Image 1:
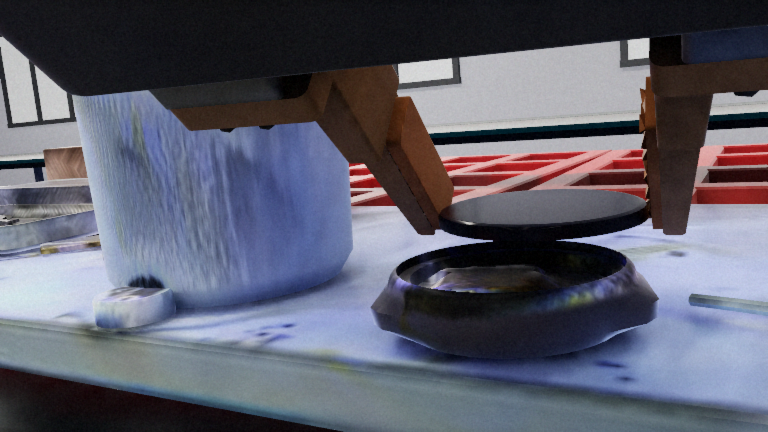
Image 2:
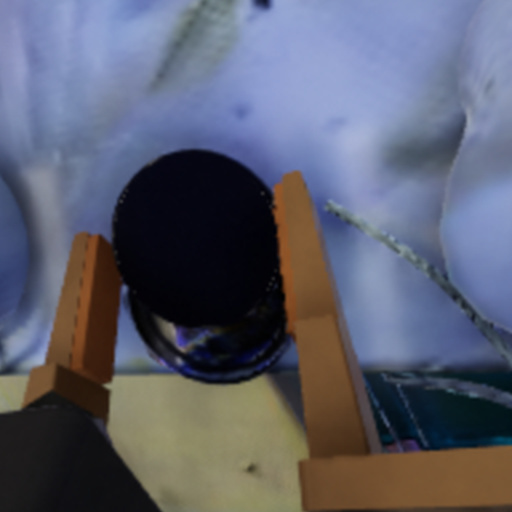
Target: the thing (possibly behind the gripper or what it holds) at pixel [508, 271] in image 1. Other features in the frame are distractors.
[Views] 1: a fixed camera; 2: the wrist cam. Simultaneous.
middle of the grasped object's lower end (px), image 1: (540, 218)
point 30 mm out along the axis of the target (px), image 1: (499, 122)
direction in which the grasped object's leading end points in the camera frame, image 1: [0.09, 0.98, 0.18]
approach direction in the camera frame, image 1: [0.08, 0.99, 0.15]
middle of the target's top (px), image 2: (209, 298)
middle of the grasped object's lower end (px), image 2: (196, 240)
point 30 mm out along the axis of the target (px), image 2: (166, 337)
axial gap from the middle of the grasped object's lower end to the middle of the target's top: 8.1 mm
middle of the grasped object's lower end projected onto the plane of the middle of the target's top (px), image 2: (206, 235)
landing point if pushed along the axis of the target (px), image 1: (542, 254)
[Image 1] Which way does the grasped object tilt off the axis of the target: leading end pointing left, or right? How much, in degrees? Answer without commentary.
0°
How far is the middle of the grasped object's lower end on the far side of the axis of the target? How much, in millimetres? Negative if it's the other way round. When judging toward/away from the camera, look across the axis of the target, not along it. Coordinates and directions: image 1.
15.3
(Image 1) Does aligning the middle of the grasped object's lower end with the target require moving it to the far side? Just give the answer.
no
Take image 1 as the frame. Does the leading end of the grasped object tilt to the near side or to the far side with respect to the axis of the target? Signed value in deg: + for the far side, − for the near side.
2
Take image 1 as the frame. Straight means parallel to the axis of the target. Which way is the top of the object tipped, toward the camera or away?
toward
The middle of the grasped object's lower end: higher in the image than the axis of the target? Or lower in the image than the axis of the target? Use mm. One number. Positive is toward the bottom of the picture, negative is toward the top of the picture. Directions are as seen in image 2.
-16.9
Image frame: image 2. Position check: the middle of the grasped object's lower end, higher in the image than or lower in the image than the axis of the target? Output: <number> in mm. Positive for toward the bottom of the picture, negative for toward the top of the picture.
-16.9
